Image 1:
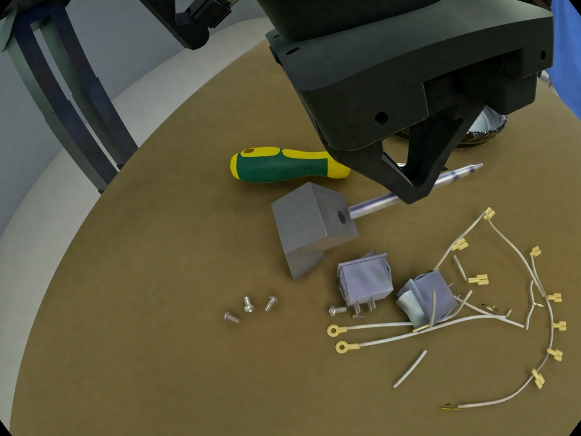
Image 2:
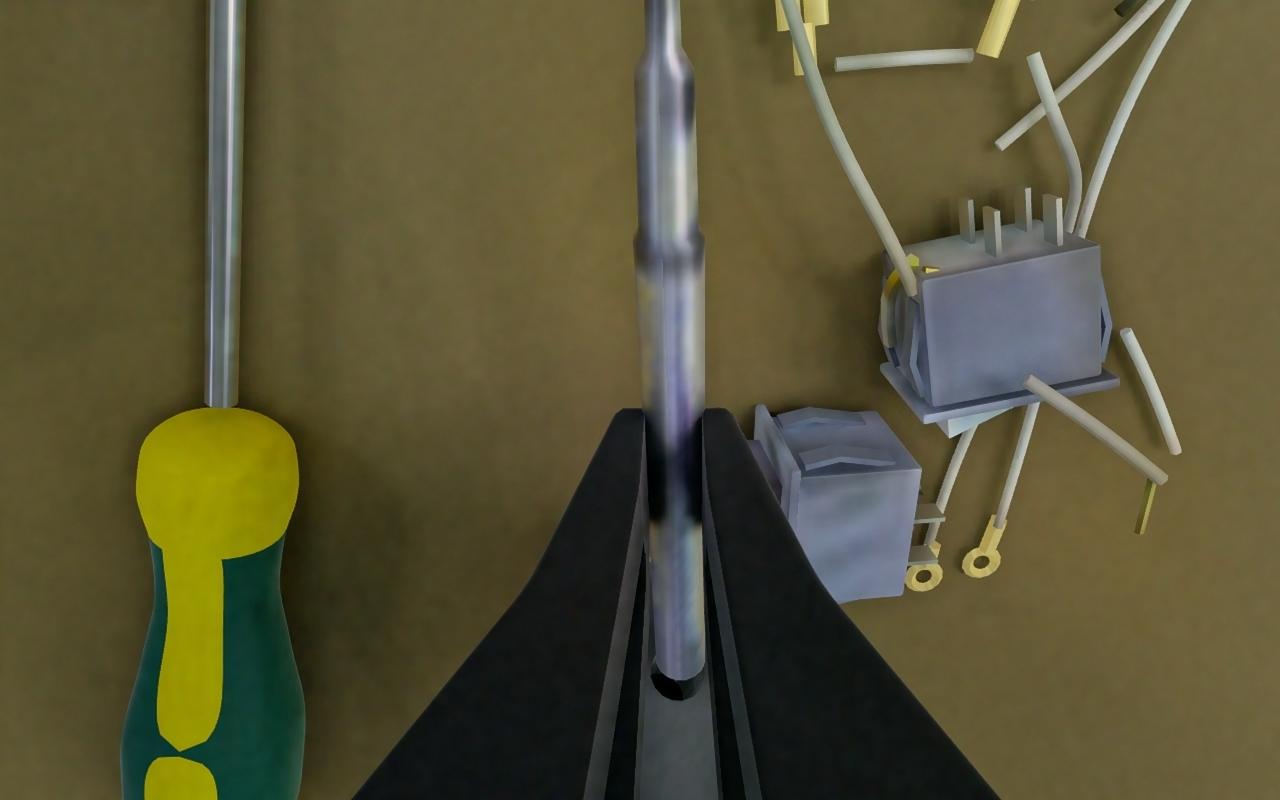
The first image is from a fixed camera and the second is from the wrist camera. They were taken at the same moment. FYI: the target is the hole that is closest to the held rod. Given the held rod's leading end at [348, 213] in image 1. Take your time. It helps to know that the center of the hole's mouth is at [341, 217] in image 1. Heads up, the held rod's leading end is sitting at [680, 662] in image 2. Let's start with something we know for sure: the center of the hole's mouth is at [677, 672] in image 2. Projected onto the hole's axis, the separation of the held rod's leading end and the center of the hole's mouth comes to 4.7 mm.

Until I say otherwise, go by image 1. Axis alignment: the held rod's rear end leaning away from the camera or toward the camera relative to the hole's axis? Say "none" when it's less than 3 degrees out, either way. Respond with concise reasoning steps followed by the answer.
If it were straight, the held rod would be seen about 70° from end-on
It's seen about 94° from end-on
Its rear end leans 94 - 70 = 24° away from the camera, so its leading end points toward the camera
Answer: away
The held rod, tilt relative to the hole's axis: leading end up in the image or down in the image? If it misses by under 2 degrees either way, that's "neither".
up
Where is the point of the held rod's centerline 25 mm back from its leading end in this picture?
[390, 199]
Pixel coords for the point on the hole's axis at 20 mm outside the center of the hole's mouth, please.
[373, 202]
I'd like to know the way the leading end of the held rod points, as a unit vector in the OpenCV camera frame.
[-0.93, 0.33, 0.16]
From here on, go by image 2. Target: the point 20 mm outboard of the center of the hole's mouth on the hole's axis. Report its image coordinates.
[702, 637]
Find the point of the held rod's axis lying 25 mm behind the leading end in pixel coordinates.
[677, 545]
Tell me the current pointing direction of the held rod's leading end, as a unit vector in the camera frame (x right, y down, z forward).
[0.05, 0.79, 0.61]
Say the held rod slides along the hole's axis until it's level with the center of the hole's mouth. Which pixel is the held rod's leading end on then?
[675, 670]
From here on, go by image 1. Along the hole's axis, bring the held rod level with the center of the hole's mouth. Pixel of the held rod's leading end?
[341, 217]
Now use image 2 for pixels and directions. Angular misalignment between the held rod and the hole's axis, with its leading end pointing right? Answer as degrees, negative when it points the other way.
9
